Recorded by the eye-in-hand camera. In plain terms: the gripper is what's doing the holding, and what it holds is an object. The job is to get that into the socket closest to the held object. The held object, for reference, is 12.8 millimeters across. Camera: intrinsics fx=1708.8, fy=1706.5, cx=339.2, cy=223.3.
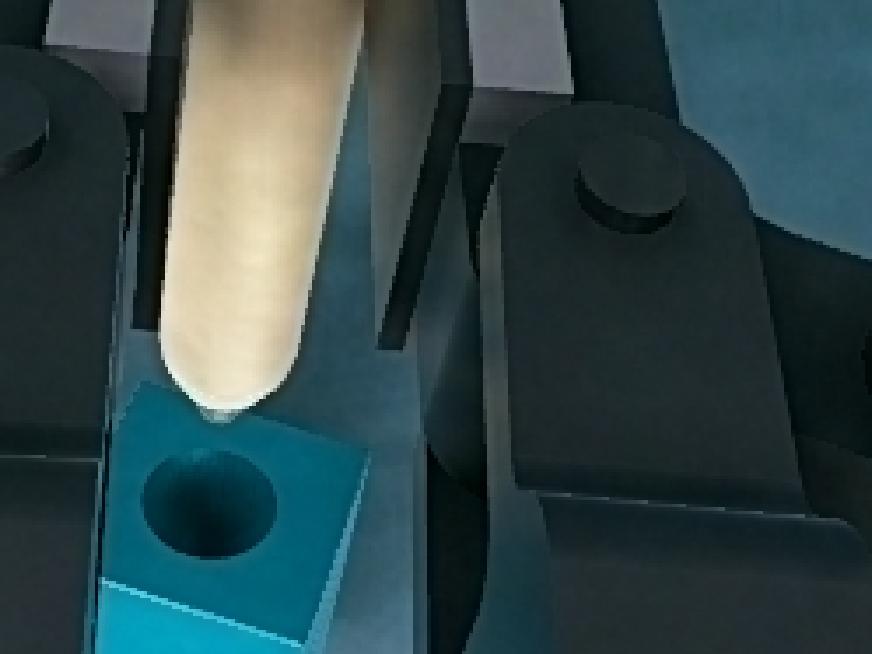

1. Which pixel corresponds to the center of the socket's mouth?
[209, 502]

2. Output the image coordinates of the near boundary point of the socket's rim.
[201, 558]

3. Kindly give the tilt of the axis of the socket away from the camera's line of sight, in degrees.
37

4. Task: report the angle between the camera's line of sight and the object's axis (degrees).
31

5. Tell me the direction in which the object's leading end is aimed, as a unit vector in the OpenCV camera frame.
[-0.13, 0.60, 0.79]

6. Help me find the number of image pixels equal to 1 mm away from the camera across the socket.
7.7

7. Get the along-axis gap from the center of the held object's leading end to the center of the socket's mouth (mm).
17.5

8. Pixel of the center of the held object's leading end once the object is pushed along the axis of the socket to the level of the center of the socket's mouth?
[203, 517]

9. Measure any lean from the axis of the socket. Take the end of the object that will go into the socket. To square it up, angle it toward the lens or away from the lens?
Toward the lens

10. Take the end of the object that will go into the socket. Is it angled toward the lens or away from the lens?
Away from the lens

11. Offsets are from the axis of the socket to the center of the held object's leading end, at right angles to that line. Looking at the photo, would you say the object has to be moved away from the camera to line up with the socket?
Yes

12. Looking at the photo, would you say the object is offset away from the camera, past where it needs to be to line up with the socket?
No
